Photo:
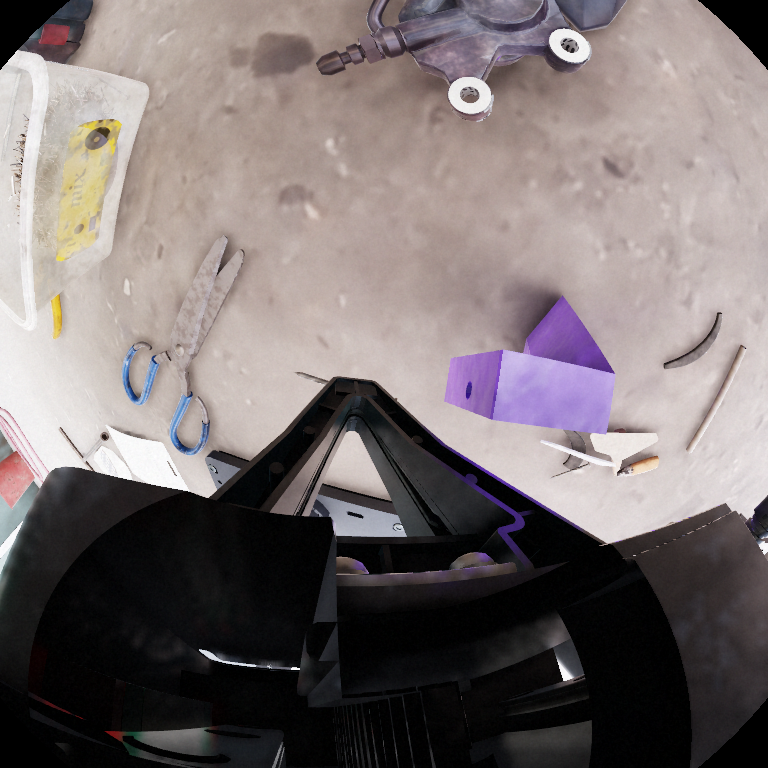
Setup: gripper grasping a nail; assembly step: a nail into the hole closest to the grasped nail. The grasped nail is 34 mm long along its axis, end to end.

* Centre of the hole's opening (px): [468, 390]
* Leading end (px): [395, 404]
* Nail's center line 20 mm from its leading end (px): [333, 385]
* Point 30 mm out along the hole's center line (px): [374, 375]
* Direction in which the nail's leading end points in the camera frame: [0.95, 0.30, -0.03]
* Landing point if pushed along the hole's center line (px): [464, 414]
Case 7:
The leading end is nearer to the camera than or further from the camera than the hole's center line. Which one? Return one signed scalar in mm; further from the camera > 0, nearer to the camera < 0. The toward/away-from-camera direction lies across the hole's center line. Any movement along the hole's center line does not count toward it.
0
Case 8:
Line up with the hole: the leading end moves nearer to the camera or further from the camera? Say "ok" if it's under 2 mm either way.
ok
